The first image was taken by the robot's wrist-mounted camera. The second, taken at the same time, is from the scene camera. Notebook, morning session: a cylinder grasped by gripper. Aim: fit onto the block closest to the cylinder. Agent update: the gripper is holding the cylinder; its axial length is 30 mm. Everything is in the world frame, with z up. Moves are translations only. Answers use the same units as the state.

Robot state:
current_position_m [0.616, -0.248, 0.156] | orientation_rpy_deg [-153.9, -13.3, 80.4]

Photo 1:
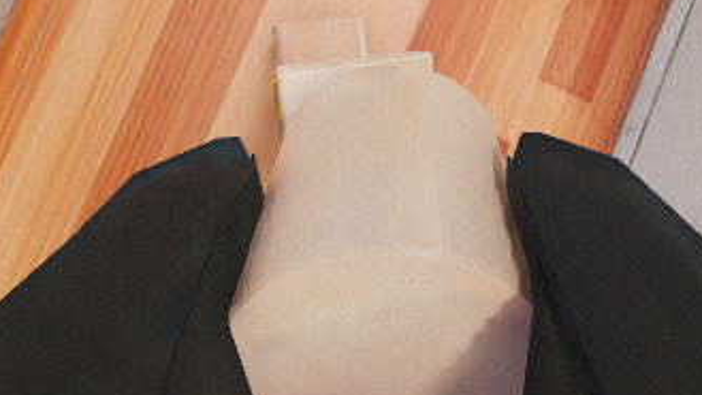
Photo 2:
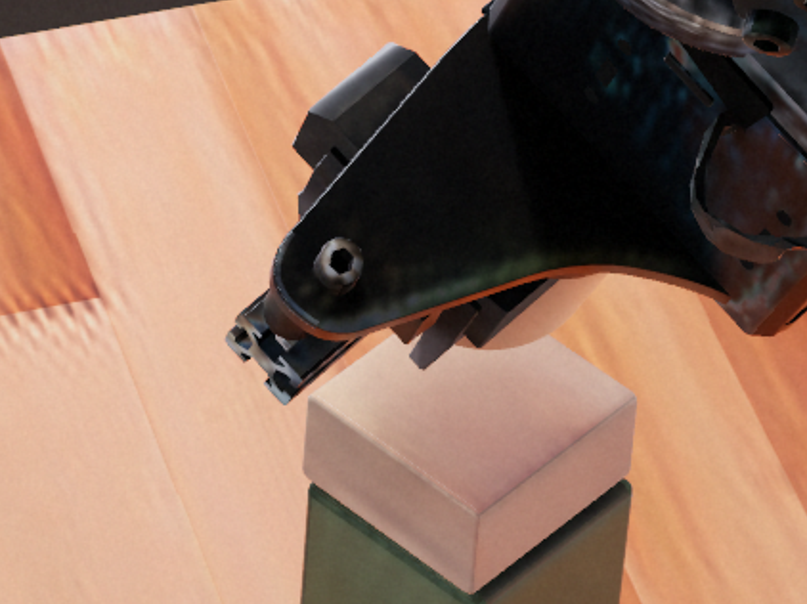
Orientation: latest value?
[-153.9, -13.3, 80.4]
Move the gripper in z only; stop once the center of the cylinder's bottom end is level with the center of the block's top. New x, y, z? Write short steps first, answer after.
Now at [0.616, -0.248, 0.156]
Move by [0.000, 0.000, -0.027]
x: 0.616 + 0.000 = 0.616
y: -0.248 + 0.000 = -0.248
z: 0.156 - 0.027 = 0.129
Final answer: [0.616, -0.248, 0.129]
